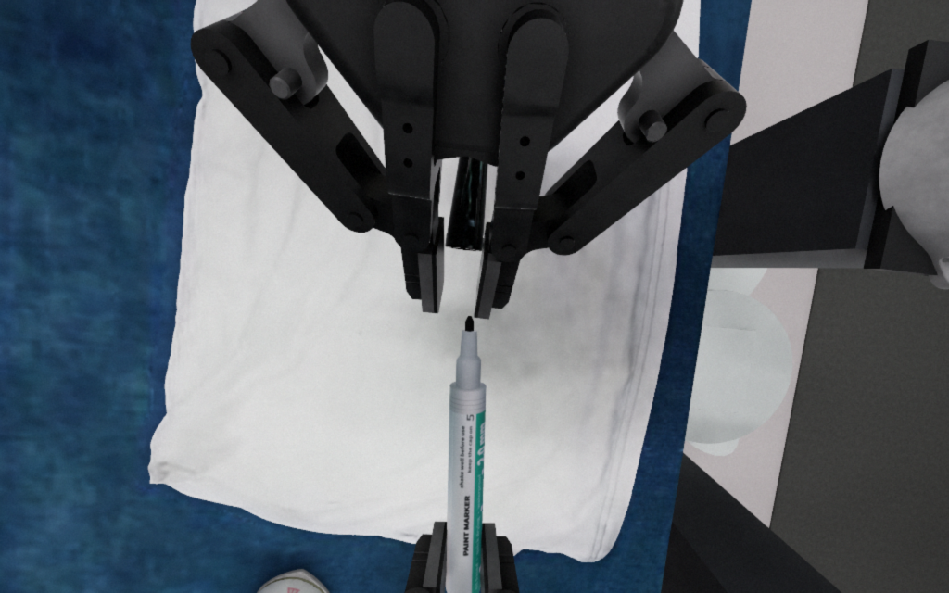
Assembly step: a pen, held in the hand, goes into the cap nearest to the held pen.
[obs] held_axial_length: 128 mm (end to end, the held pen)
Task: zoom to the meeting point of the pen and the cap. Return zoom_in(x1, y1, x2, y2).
zoom_in(400, 220, 600, 420)
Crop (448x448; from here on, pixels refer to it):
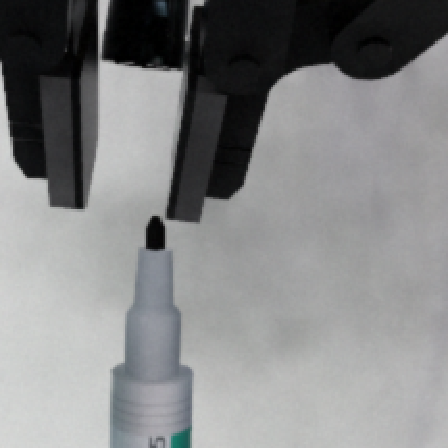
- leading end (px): [155, 215]
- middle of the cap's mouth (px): [142, 66]
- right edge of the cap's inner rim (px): [171, 69]
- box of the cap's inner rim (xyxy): [112, 62, 171, 69]
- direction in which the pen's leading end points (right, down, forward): [0.02, -1.00, -0.06]
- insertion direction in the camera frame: [0.11, -0.99, -0.08]
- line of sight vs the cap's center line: 87 deg
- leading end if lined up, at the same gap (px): [125, 212]
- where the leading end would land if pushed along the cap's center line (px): [172, 69]

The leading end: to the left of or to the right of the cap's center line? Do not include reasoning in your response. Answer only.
right

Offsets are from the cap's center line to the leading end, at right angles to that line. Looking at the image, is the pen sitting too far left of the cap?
No

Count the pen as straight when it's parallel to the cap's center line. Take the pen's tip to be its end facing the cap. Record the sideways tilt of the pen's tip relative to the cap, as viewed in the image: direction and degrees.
Left, 5°
